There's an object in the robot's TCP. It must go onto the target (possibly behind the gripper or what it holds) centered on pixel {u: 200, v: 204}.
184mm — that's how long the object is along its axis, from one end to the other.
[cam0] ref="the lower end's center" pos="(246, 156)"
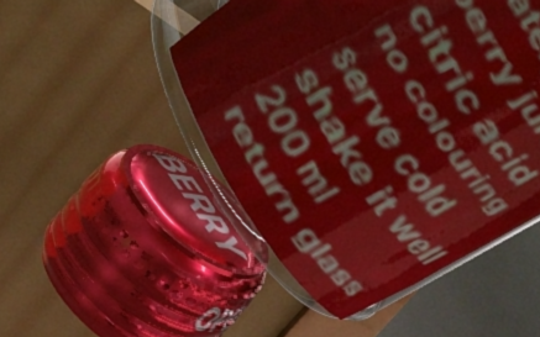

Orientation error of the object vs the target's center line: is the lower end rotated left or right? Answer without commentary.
left

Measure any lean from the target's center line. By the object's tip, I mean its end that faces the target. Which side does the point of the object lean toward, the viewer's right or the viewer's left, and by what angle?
The viewer's left, 19°

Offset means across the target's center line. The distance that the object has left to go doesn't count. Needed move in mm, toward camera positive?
-3.7 mm

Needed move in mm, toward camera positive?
-3.7 mm
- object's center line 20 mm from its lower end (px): (374, 85)
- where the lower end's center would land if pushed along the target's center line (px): (196, 214)
